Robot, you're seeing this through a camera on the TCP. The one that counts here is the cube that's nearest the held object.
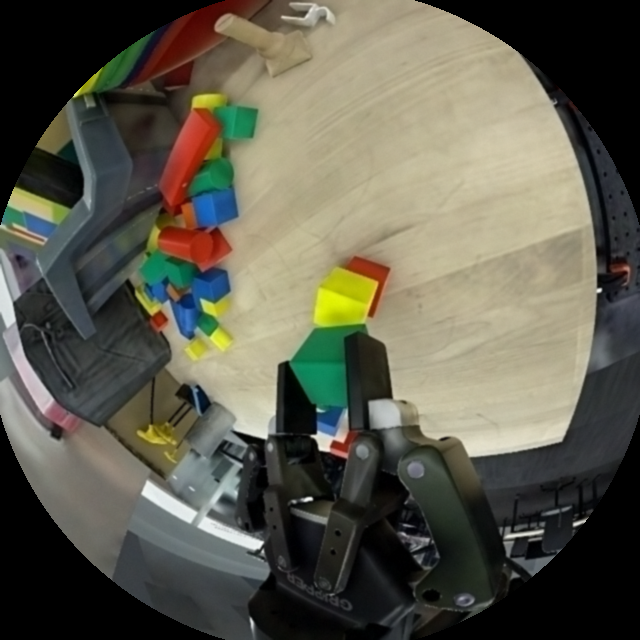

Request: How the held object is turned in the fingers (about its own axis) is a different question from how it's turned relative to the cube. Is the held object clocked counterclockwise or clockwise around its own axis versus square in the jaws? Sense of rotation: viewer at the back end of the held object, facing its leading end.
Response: Clockwise
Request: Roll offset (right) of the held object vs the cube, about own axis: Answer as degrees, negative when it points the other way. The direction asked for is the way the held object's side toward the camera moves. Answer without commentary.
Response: -31.8
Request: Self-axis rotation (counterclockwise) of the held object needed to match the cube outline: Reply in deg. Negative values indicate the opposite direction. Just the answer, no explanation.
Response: -31.8
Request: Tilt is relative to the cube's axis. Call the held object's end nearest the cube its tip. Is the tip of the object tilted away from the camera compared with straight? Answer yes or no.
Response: yes
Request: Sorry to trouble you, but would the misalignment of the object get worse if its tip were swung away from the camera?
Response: Yes
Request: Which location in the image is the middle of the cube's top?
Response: (337, 314)
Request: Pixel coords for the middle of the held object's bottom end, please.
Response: (346, 347)
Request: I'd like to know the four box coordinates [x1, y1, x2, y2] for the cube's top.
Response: [312, 286, 368, 340]
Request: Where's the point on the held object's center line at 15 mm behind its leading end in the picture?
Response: (337, 366)
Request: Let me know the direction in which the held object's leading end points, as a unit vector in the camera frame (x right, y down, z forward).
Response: [0.39, -0.53, 0.75]
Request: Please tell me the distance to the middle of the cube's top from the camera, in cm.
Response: 13.6 cm
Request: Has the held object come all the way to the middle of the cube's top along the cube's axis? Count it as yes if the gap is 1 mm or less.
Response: No
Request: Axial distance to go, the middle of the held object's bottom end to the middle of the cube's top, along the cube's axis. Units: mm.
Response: 17.8 mm
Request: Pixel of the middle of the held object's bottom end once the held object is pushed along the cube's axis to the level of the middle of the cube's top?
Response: (356, 327)
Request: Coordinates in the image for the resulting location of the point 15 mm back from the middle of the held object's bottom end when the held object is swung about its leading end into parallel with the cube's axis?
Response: (336, 367)
